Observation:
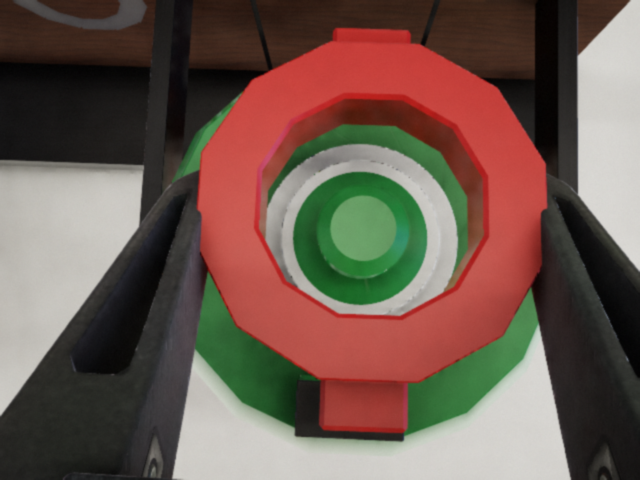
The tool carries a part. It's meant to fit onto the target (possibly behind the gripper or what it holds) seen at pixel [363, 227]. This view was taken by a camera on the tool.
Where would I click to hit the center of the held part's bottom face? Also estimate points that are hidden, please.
[366, 220]
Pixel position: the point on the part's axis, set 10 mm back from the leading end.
[370, 207]
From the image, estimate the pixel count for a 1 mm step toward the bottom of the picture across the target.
4.7
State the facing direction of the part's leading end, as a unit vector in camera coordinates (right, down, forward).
[0.00, 0.21, 0.98]
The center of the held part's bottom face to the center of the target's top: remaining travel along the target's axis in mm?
Can't tell exactly when looking along the axis: roughly 0 to 11 mm. A side view would settle it.
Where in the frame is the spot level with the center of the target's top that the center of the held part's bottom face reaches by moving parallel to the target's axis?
[364, 226]
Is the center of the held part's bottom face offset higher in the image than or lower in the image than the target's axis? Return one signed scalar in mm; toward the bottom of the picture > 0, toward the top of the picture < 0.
0
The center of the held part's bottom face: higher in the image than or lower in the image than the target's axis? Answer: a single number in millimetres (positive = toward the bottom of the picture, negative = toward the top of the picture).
0
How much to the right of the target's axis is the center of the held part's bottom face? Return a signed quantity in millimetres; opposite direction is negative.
0
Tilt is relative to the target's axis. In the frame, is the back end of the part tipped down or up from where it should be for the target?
up
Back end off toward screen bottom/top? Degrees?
Toward screen top, 5°
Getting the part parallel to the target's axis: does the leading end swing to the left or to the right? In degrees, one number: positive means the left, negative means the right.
-1
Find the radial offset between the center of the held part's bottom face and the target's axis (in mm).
0 mm
